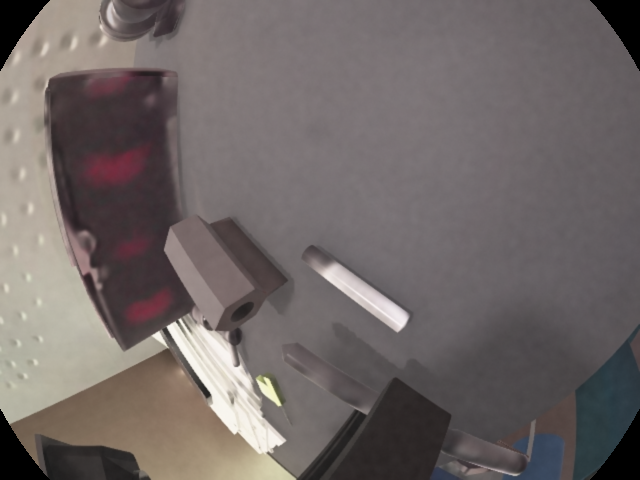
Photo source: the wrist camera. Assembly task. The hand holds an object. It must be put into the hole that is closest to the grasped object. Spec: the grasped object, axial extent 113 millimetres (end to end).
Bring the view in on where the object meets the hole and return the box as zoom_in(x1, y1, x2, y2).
zoom_in(140, 240, 380, 480)
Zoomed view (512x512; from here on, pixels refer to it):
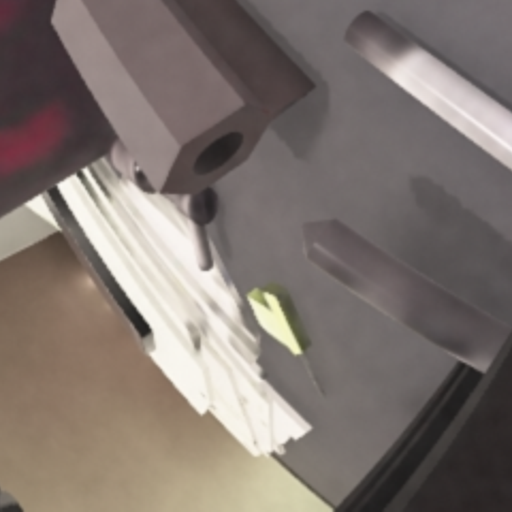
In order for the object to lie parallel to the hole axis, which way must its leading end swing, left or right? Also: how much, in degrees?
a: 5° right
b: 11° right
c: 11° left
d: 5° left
b
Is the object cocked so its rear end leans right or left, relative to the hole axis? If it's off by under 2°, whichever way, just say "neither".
right
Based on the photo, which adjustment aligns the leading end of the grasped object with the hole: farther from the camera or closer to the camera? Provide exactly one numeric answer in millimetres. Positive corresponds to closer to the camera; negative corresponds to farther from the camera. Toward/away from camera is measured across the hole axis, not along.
-10
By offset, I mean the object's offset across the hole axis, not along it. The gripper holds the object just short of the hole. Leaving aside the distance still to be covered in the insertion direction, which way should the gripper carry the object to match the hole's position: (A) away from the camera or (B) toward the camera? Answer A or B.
A
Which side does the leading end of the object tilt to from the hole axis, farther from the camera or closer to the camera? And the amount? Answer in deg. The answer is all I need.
2° closer
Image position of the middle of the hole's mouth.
[218, 154]
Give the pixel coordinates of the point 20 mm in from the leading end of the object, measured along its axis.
[415, 301]
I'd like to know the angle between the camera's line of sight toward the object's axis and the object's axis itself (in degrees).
82
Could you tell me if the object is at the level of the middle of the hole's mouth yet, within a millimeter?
no
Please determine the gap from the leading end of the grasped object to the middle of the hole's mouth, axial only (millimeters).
21
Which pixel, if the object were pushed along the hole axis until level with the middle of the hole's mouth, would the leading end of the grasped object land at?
[216, 125]
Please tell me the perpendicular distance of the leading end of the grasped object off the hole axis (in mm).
11
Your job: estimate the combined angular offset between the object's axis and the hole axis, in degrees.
11
